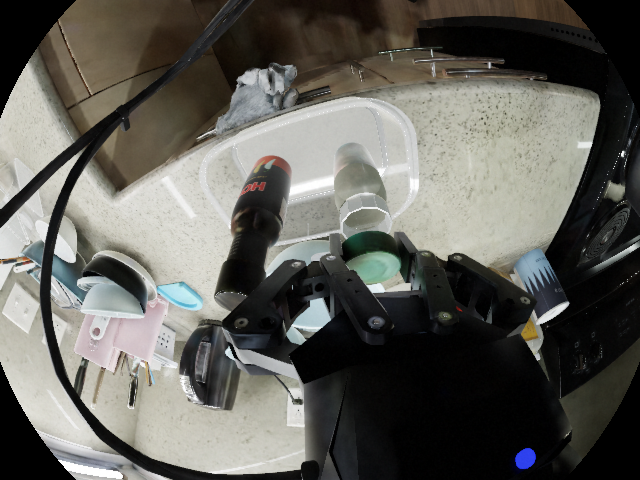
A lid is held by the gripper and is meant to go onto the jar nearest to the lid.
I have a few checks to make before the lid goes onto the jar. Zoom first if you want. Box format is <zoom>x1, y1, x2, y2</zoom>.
<zoom>310, 160, 430, 280</zoom>
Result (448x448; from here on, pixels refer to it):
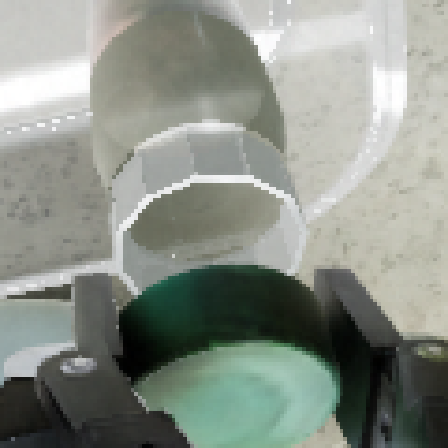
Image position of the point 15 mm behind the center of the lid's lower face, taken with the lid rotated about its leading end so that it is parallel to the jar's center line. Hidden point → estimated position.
x=226, y=400
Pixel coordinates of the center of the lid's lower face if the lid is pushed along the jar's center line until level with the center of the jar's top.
x=209, y=299
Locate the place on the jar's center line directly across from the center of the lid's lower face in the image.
x=218, y=286
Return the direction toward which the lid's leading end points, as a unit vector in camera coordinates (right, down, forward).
[0.00, -0.75, 0.66]
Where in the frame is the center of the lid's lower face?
x=215, y=336
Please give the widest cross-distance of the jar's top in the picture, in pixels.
196 px
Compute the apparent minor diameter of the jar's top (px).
139 px
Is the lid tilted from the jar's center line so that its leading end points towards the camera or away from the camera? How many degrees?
Towards, 1 deg
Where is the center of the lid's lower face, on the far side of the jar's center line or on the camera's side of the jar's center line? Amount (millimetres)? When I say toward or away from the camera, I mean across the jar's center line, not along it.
Far side, 13.6 mm
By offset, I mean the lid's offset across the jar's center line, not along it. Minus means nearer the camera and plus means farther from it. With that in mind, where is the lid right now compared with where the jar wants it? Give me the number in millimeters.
+13.6 mm
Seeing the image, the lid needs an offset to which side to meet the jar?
The right
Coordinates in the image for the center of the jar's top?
x=211, y=249
